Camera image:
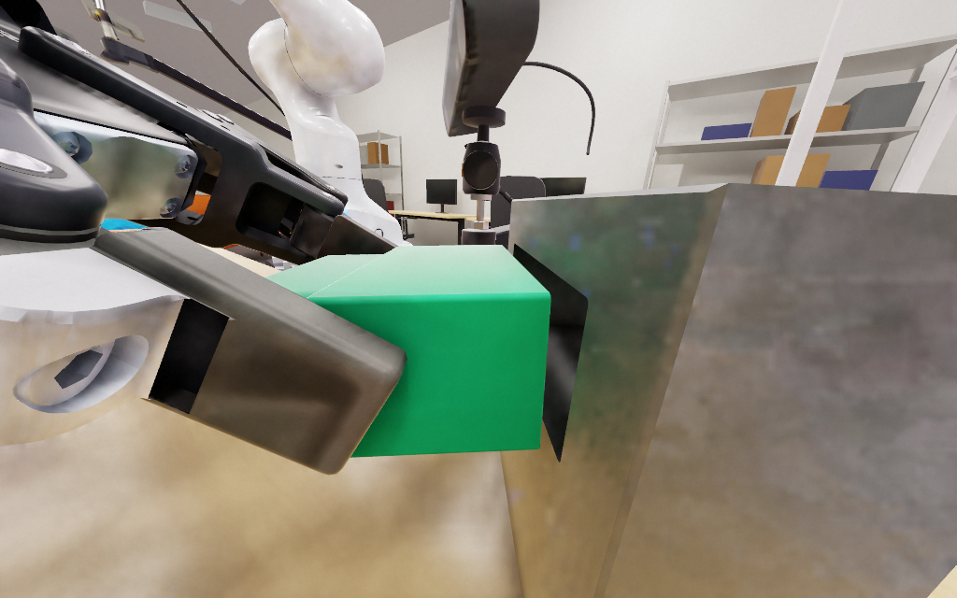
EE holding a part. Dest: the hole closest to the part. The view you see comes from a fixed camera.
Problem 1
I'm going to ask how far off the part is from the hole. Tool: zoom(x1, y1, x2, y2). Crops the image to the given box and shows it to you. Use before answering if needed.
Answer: zoom(240, 148, 690, 598)
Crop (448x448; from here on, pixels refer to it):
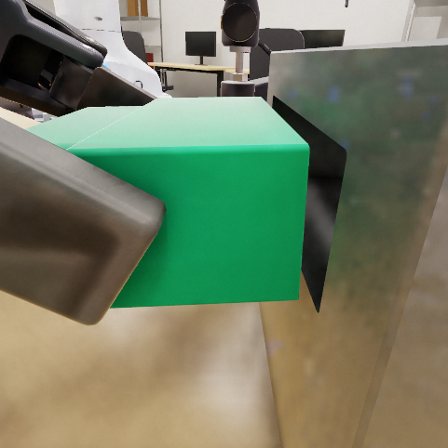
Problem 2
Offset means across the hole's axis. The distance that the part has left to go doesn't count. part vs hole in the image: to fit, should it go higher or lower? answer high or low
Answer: low
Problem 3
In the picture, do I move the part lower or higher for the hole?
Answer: Move it lower in the picture.
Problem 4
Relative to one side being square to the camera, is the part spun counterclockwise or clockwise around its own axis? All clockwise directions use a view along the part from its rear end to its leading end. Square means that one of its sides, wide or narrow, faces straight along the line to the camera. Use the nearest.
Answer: clockwise
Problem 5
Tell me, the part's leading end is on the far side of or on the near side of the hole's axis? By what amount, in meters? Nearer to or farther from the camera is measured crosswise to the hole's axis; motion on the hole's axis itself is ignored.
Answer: near side, 0.0001 m
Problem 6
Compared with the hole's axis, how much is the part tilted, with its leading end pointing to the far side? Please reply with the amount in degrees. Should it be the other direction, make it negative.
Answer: -2
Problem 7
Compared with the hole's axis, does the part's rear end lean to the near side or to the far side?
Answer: far side
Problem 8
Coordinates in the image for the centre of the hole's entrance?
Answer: (288, 169)
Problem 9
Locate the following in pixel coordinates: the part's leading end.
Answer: (273, 166)
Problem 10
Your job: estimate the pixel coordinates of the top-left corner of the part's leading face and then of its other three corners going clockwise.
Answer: (260, 96), (310, 145), (298, 303), (259, 174)
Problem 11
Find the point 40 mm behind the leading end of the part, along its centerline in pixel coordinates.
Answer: (127, 169)
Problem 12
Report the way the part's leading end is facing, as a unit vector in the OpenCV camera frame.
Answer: [1.00, -0.02, 0.04]
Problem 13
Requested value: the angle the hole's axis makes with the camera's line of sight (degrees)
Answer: 76°
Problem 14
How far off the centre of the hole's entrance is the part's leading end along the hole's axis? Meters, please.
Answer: 0.0042 m
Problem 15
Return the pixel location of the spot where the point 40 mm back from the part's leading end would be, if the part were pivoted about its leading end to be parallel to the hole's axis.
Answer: (126, 163)
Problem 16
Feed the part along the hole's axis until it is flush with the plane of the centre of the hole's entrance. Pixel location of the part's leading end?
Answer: (288, 166)
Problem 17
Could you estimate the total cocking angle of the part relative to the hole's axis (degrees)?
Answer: 3°
